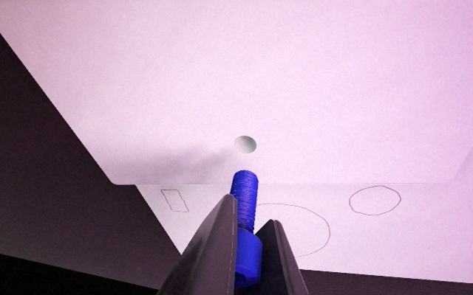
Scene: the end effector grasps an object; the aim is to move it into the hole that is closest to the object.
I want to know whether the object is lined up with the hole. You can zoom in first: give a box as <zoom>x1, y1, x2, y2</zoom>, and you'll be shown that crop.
<zoom>150, 100, 340, 290</zoom>
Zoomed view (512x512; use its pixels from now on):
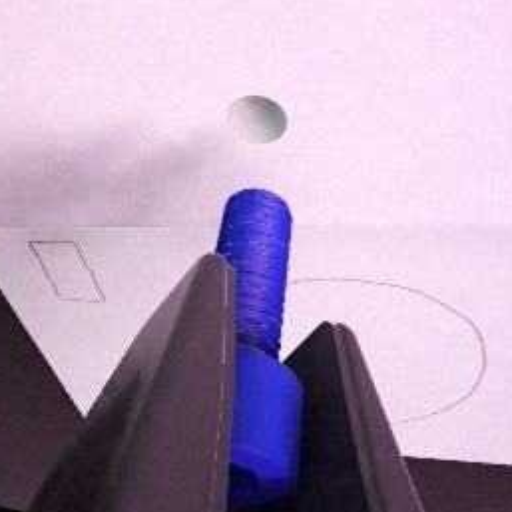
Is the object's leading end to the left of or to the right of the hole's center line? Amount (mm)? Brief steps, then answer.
Leading end at (258, 212), hole at (256, 121)
Gap along the axis ≈ 20.5 mm
Pushed straight in, it lands at (275, 108)
Its miss has a component of 17.0 px to the right
Scale that way ≈ 6.95 px/mm
Offset = 17.0 / 6.95 = 2.4 mm
Final answer: 2.4 mm right
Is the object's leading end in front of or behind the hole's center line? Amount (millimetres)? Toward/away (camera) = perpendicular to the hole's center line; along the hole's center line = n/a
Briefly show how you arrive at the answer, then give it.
Leading end at (258, 212), hole at (256, 121)
Gap along the axis ≈ 20.5 mm
Pushed straight in, it lands at (275, 108)
Its miss has a component of 16.4 px toward the viewer
Scale that way ≈ 5.53 px/mm
Offset = 16.4 / 5.53 = 3.0 mm
Final answer: 3.0 mm in front
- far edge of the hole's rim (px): (252, 144)
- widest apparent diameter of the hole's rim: 60 px
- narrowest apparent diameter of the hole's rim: 47 px
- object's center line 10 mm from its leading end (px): (246, 285)
